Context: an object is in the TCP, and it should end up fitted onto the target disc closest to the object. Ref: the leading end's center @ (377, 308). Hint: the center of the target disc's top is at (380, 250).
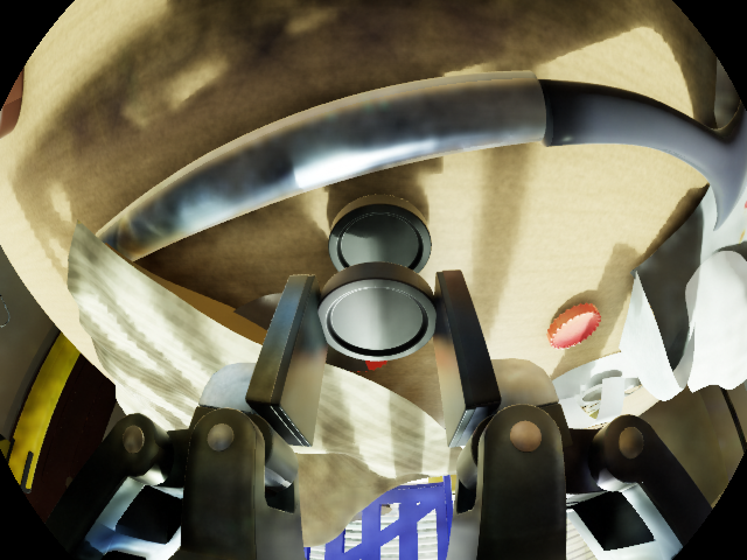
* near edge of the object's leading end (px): (376, 260)
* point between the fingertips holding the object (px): (376, 299)
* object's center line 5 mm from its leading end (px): (376, 321)
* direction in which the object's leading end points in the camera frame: [0.02, -0.62, 0.78]
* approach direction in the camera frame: [0.01, -0.68, 0.74]
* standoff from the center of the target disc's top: 17.5 mm
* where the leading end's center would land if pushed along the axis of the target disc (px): (376, 267)
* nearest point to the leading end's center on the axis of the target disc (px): (380, 291)
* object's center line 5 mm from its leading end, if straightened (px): (377, 322)
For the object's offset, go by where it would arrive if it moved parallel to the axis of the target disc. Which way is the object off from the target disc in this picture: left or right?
left
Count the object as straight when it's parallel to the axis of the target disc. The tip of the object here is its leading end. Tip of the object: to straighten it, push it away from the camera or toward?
Toward
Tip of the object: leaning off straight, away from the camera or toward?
Away
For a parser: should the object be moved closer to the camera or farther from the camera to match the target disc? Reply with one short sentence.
It should be moved closer to the camera.
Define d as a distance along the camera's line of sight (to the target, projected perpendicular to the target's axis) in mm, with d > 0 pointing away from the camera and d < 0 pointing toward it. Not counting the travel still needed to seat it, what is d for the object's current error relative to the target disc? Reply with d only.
6.7
